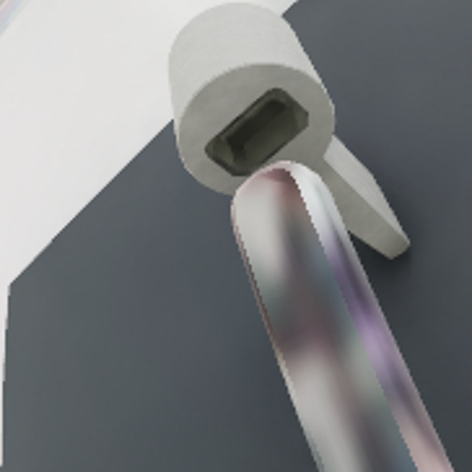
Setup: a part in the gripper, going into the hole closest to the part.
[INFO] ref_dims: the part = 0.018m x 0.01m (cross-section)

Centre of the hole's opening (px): x=257, y=134
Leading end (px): x=268, y=176
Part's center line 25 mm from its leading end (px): x=312, y=292
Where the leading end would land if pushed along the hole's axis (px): x=246, y=110
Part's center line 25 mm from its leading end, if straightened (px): x=301, y=270

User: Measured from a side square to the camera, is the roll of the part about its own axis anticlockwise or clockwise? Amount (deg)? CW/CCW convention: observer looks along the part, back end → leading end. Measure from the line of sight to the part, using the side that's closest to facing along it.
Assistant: 25.5° anticlockwise

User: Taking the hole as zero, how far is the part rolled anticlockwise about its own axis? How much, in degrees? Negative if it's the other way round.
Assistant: -0.2

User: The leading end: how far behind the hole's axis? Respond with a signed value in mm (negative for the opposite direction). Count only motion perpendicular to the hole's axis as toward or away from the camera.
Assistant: -7.3

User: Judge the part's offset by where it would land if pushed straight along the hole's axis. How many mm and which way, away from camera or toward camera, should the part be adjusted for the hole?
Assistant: 7.3 mm away from the camera.

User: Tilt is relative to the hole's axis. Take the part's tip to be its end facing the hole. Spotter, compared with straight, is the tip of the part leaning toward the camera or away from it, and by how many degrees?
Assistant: Toward the camera, 18.5°
